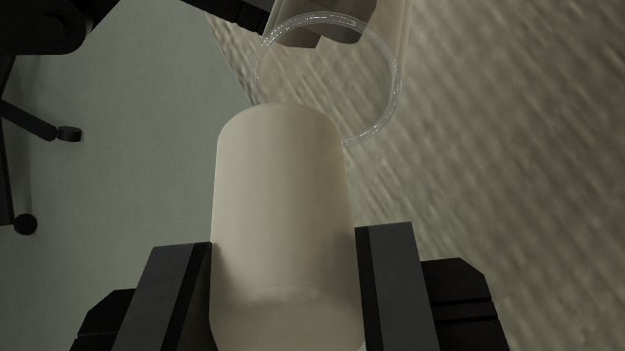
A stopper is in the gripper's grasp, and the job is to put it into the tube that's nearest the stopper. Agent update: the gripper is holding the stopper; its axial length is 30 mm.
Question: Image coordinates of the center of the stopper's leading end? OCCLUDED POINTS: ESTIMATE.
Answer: (278, 138)
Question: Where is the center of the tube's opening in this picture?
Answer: (325, 85)
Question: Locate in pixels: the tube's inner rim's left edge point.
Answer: (260, 67)
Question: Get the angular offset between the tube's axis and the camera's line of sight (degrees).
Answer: 30°
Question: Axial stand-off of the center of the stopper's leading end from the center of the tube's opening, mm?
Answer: 4.4 mm
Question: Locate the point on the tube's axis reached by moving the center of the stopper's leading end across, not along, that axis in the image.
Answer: (321, 101)
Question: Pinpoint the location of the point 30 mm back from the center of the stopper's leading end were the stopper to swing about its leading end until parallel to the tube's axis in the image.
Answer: (236, 282)
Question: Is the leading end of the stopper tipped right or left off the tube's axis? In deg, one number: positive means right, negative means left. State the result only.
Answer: -14
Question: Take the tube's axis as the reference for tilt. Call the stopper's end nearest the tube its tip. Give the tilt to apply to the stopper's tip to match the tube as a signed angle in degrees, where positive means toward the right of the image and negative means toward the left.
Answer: +14°
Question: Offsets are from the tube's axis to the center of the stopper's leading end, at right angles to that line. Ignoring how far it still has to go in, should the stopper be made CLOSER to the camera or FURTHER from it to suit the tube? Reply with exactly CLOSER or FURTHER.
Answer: CLOSER
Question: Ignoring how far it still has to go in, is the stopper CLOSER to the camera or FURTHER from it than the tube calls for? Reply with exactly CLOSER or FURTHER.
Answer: FURTHER
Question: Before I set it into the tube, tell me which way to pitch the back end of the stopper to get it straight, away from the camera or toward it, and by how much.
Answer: Toward the camera by 16°
